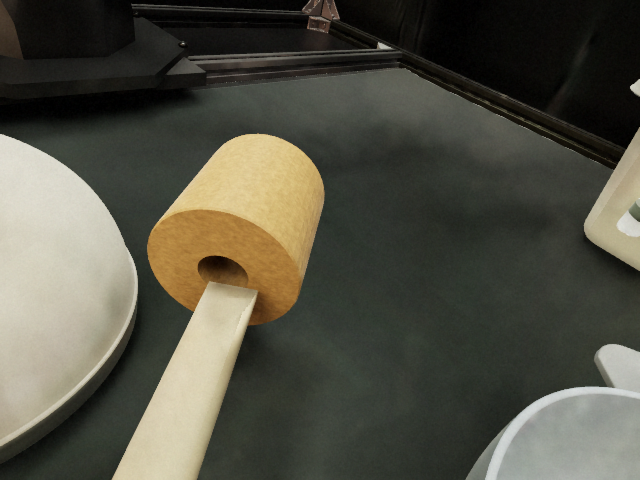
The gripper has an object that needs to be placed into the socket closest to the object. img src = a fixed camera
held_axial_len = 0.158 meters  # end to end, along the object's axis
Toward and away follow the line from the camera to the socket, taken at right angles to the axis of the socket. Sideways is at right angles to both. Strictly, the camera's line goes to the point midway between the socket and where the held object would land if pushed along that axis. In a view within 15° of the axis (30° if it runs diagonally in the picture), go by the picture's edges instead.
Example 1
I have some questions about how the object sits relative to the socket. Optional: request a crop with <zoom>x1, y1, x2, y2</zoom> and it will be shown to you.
<zoom>80, 140, 420, 480</zoom>
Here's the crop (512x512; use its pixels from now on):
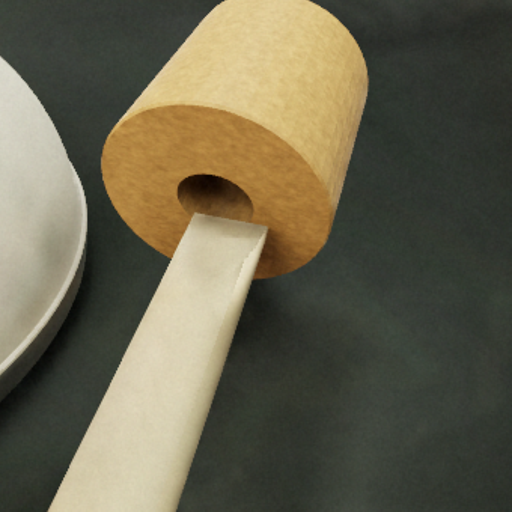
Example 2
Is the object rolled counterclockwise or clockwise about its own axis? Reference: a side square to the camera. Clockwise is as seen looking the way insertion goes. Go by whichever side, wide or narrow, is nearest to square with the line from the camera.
counterclockwise
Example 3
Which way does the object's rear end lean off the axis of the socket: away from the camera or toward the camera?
toward
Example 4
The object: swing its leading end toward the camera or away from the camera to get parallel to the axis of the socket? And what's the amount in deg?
toward, 14°
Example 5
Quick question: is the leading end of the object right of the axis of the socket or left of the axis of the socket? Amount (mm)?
right, 4.2 mm
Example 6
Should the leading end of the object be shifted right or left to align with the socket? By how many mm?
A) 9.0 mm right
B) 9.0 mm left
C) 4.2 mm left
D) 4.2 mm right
C
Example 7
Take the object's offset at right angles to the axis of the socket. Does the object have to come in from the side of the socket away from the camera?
Yes
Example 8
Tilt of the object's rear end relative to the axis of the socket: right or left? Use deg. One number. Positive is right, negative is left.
1
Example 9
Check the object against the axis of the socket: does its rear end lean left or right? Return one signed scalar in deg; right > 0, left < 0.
1
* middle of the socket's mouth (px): (215, 202)
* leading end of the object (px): (231, 224)
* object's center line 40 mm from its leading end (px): (154, 409)
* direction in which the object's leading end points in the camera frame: [0.03, -0.43, 0.90]
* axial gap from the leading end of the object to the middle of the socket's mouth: 1.1 mm
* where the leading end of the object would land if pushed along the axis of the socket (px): (233, 220)
